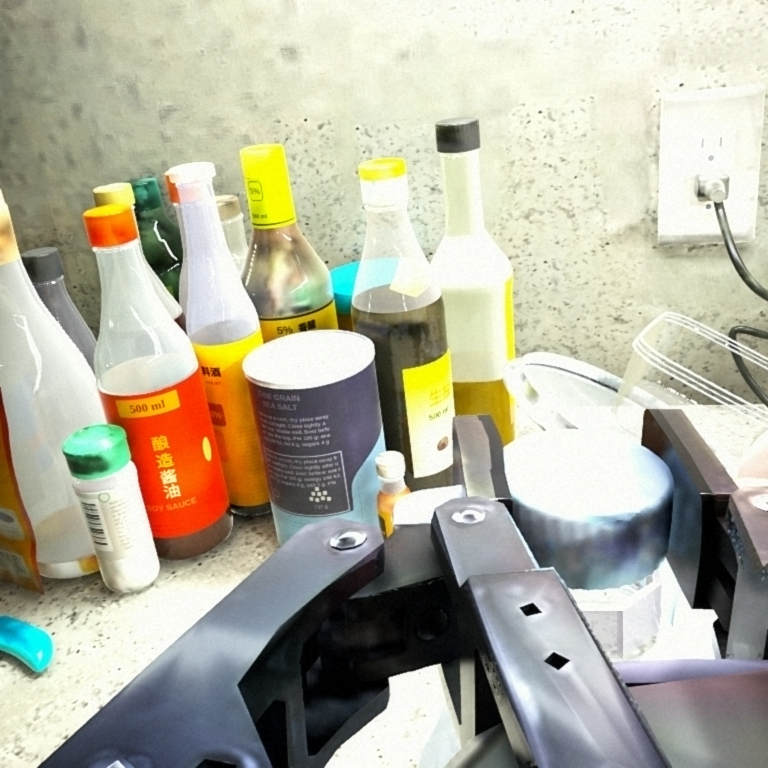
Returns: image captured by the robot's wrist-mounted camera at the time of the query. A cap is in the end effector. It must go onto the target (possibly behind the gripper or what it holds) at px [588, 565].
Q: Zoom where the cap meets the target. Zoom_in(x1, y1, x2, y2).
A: zoom_in(430, 390, 690, 650)
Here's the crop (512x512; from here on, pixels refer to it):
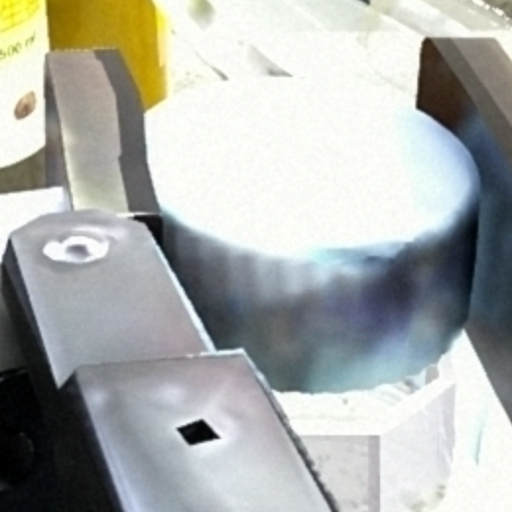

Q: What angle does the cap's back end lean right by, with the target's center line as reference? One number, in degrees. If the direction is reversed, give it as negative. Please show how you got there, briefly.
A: Leading end at [287, 287]
10 mm back along its center line: [293, 196]
If it were straight, that would be at [285, 197]
The difference has a component of 8.1 px right
At about 11.21 px/mm, that's 8.1 / 11.21 = 0.7 mm
Its back end leans asin(0.7 / 10) = 4° that way, so its leading end points left
=> 4

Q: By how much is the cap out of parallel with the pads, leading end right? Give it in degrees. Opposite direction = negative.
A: 0

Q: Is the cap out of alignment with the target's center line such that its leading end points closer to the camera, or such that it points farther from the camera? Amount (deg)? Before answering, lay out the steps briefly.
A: Leading end at [287, 287]
10 mm back along its center line: [293, 196]
If it were straight, that would be at [285, 197]
The difference has a component of 1.1 px farther from the camera
At about 5.92 px/mm, that's 1.1 / 5.92 = 0.2 mm
Its back end leans asin(0.2 / 10) = 1° that way, so its leading end points closer to the camera
=> 1° closer
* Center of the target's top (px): [312, 344]
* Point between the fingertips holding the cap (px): [258, 135]
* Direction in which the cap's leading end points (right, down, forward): [0.04, 0.91, 0.42]

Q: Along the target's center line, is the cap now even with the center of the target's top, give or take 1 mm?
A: No
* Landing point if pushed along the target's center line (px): [288, 345]
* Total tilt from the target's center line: 4°
